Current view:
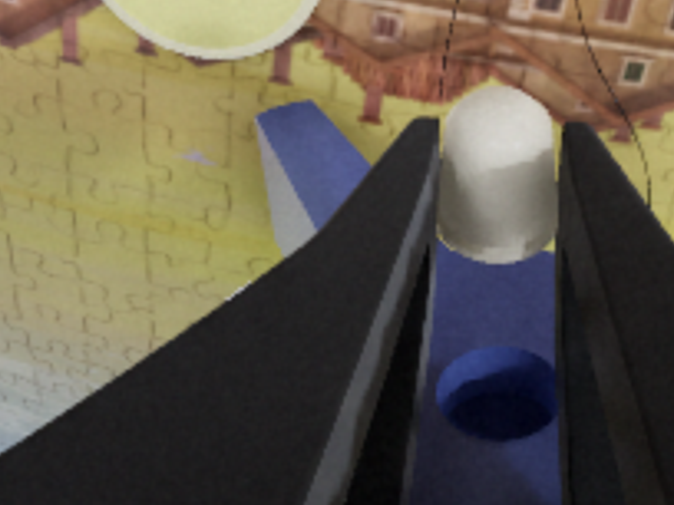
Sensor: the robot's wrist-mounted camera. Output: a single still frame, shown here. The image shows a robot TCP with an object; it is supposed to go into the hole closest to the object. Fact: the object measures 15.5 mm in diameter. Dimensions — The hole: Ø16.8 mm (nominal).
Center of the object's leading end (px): (498, 210)
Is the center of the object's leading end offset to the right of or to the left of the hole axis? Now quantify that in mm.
Left, 0.3 mm
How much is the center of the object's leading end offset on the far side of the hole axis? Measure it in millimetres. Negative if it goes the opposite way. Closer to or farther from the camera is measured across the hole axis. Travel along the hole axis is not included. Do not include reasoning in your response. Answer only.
5.0
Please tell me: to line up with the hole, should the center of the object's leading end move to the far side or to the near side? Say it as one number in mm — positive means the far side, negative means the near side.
-5.0
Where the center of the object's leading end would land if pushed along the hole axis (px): (497, 364)
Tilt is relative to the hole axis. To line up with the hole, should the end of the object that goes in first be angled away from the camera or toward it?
toward
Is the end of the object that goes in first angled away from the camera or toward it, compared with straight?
away
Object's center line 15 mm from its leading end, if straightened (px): (498, 109)
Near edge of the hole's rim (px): (499, 441)
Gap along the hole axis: 29.2 mm
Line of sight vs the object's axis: 37°
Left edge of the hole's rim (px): (436, 391)
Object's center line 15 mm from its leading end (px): (497, 128)
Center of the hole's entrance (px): (500, 391)
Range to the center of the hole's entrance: 13.8 cm
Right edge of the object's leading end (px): (564, 209)
